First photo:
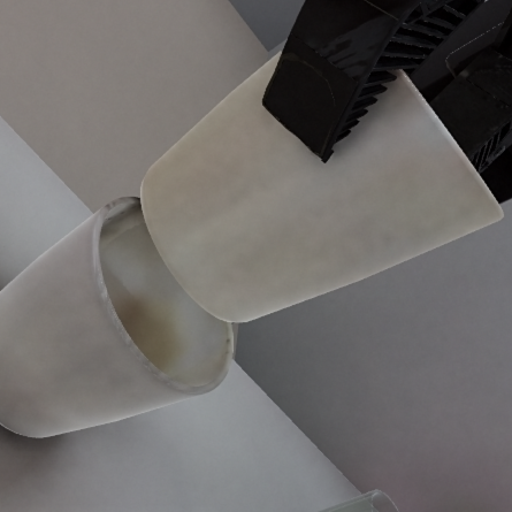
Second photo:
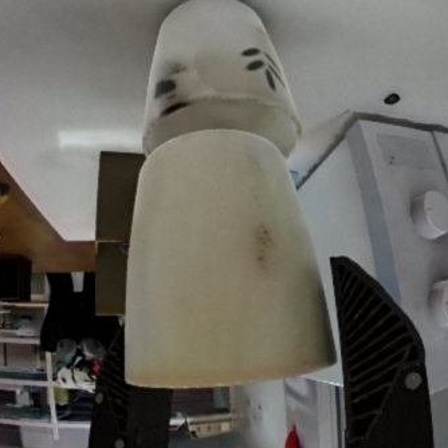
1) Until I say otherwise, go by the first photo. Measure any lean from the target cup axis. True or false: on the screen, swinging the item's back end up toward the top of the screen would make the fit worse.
True
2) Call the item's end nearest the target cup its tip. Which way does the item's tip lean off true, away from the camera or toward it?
Toward
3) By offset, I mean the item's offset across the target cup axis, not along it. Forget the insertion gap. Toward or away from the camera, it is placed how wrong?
Too far away from the camera
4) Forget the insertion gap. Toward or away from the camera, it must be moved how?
Toward the camera
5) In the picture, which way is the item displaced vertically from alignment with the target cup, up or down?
Up
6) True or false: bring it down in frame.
True
